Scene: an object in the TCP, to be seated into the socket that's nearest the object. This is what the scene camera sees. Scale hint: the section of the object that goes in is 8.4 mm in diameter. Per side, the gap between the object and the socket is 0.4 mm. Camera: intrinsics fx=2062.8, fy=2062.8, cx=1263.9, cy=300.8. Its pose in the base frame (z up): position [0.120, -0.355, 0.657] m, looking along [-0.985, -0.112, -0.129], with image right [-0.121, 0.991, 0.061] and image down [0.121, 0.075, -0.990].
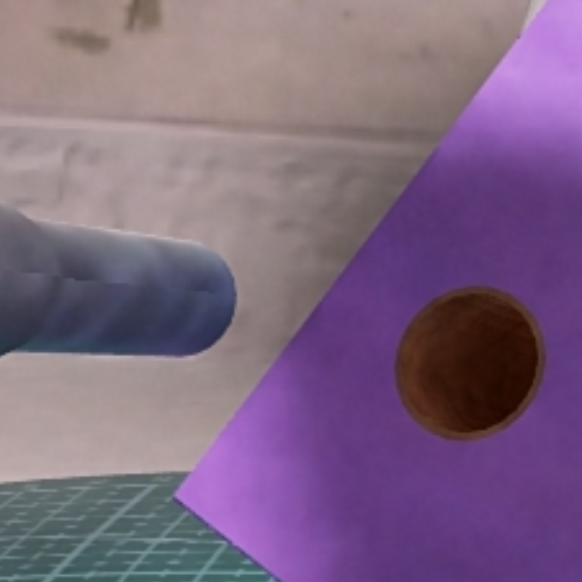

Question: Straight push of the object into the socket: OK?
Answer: No. Swing the object's back end 7.3° toward the top of the picture and 2.3° further from the camera, pivoting on its leading end. Move the object 1.4 mm toward the top of the picture and 3.9 mm nearer to the camera. Then slide it straight in.
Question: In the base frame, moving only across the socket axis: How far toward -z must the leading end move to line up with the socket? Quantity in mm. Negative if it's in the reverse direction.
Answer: -0.5
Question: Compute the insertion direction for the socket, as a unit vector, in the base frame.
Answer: [-0.95, 0.00, -0.30]
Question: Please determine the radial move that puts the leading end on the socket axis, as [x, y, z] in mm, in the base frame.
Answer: [-0.2, 4.1, 0.5]
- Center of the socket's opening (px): [469, 362]
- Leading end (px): [192, 299]
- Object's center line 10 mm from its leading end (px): [70, 288]
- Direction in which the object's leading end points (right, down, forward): [0.10, 0.05, 0.99]
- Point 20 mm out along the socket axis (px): [302, 307]
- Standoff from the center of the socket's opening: 23.9 mm
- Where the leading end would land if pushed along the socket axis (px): [409, 366]
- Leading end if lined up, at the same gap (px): [264, 295]
